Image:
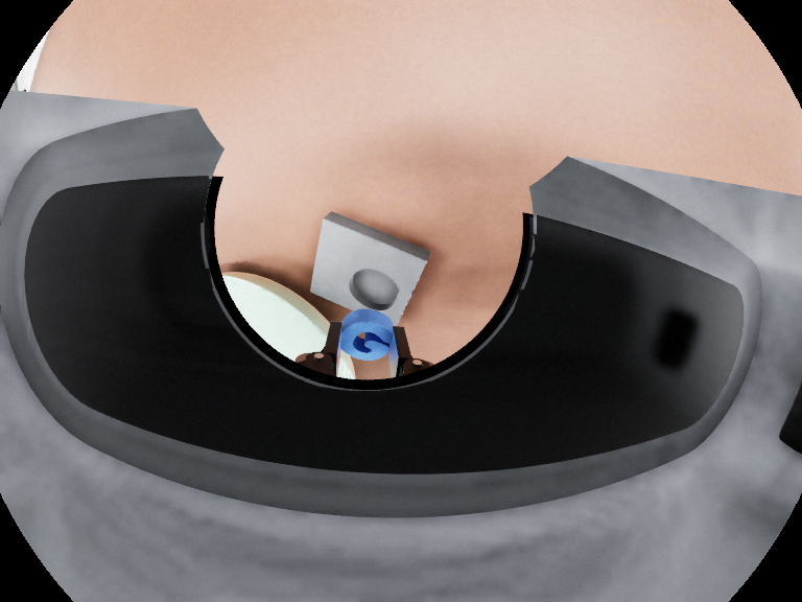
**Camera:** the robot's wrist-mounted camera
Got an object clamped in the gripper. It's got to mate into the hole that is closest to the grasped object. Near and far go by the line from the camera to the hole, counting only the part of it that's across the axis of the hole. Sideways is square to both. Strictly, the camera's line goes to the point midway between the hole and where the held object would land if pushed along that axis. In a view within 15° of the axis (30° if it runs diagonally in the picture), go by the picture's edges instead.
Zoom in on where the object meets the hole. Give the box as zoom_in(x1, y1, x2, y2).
zoom_in(320, 260, 450, 390)
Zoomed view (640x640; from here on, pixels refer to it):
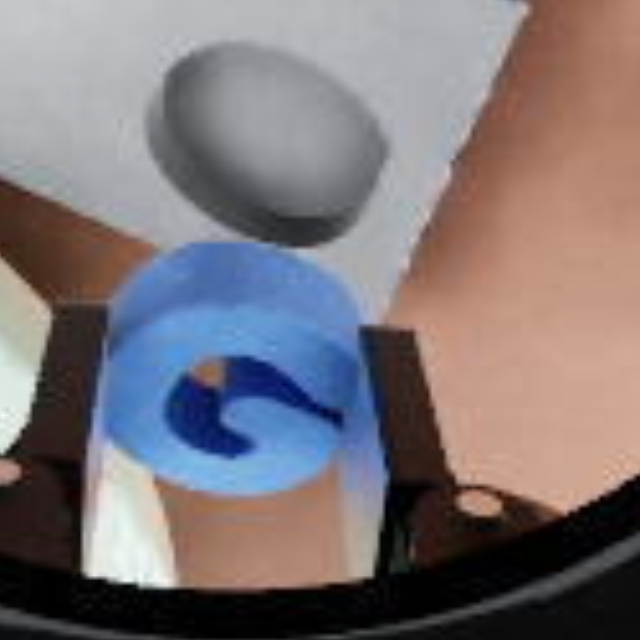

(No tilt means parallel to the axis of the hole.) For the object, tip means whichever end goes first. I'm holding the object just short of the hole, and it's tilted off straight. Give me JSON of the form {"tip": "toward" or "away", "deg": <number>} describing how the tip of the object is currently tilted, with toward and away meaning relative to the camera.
{"tip": "away", "deg": 9}

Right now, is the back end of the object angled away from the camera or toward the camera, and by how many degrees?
Toward the camera, 9 degrees

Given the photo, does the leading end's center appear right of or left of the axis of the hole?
Right

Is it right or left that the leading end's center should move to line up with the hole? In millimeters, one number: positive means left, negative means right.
7

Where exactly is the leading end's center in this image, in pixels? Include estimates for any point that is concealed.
[231, 334]

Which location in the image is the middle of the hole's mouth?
[263, 145]

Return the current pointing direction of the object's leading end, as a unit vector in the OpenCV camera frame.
[-0.07, -0.60, 0.79]

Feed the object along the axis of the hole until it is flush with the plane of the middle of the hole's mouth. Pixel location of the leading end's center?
[311, 168]

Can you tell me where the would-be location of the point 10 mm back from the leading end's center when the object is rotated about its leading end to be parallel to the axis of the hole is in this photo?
[204, 391]
